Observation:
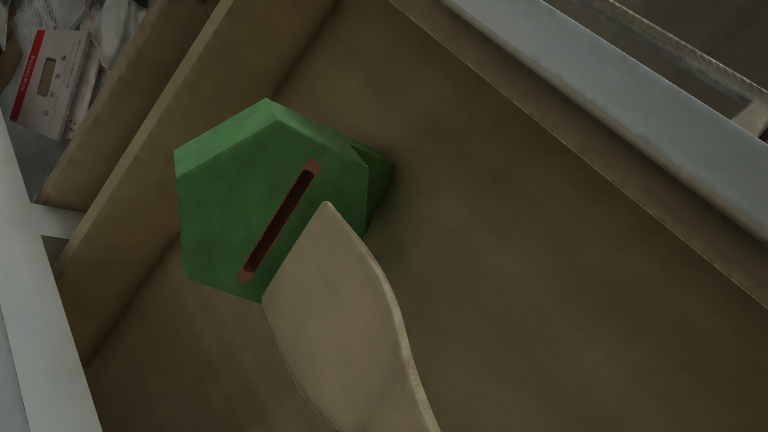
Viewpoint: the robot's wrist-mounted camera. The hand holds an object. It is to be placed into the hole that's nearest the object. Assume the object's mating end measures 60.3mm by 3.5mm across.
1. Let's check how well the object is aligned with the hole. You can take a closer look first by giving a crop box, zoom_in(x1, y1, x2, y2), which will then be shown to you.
zoom_in(70, 42, 460, 432)
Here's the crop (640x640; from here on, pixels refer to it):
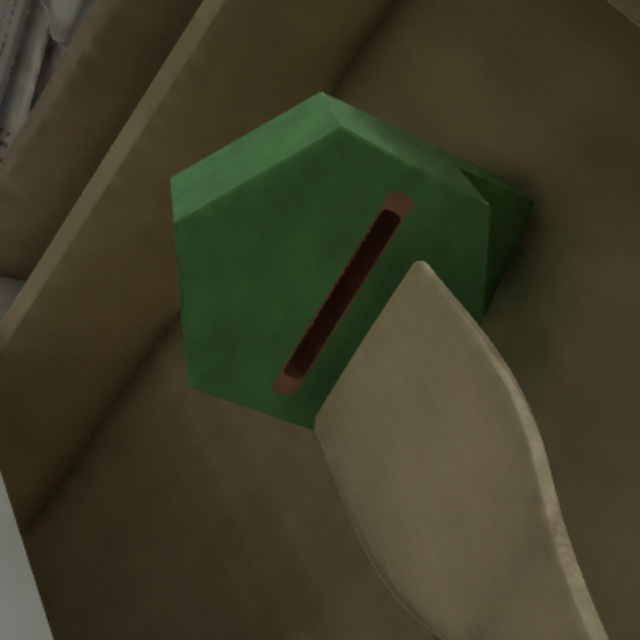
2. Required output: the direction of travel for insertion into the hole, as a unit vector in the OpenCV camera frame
[-0.33, -0.44, 0.83]
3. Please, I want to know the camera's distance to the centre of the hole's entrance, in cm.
30.4 cm
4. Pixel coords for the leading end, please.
x=365, y=340
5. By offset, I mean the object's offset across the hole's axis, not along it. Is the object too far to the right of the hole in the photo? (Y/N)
Y
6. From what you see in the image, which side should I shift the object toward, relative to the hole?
The left
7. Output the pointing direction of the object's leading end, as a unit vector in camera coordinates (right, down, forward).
[-0.43, -0.49, 0.76]
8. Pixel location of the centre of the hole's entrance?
x=341, y=296
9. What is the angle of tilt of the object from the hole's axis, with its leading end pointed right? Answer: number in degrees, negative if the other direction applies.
-5
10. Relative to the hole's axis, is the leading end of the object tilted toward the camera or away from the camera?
Toward
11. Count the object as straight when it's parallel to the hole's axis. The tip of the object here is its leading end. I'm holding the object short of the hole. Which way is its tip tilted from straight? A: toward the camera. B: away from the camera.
A
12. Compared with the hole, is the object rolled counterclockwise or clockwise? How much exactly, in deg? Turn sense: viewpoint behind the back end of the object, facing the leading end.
0°
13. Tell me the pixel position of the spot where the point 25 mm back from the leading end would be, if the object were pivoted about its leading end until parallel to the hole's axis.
x=384, y=387
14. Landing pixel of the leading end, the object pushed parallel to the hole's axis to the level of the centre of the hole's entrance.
x=346, y=293
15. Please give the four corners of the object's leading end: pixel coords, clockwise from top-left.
x=411, y=261, x=419, y=264, x=322, y=416, x=313, y=414
